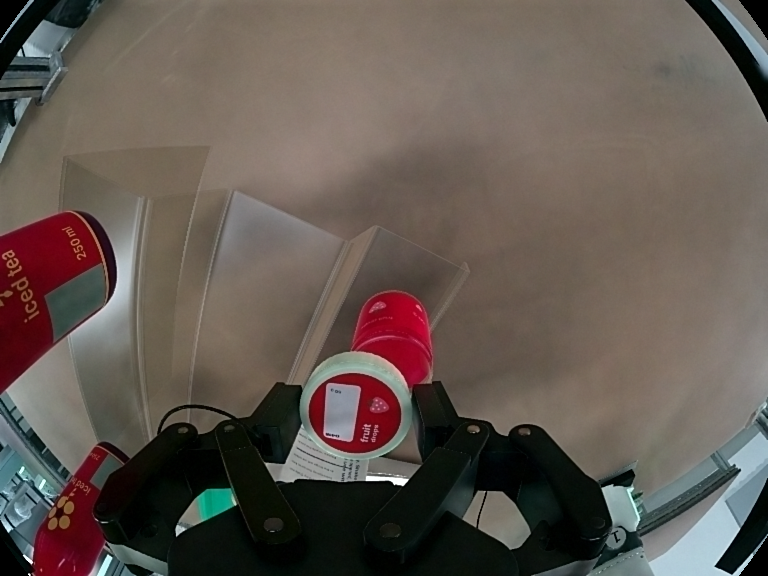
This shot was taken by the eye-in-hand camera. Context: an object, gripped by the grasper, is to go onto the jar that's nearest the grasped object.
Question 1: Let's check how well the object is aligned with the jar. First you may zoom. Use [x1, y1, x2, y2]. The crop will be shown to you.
[210, 270, 440, 500]
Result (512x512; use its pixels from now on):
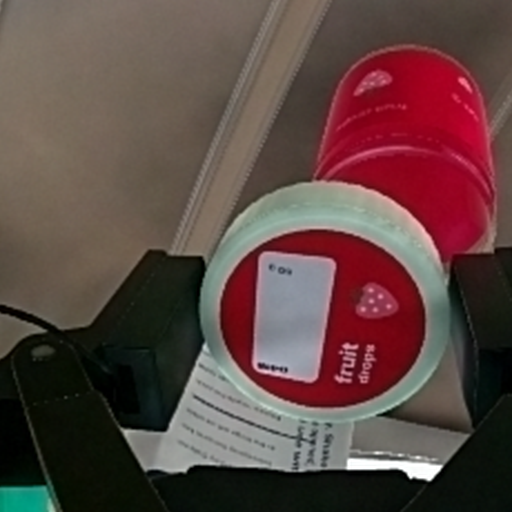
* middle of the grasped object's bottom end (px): (327, 290)
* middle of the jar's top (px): (399, 268)
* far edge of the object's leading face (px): (321, 386)
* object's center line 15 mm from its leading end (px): (323, 319)
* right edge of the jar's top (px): (493, 276)
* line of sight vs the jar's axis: 42°
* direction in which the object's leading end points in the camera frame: [-0.02, -0.09, 1.00]
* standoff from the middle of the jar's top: 11 mm
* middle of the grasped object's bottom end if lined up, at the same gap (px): (397, 298)

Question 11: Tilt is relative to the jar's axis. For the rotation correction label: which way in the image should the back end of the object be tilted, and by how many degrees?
Left, 2°

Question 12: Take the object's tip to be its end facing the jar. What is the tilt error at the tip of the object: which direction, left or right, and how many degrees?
Left, 2°

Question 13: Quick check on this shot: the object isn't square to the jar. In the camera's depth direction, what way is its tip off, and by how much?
Away from the camera, 19°
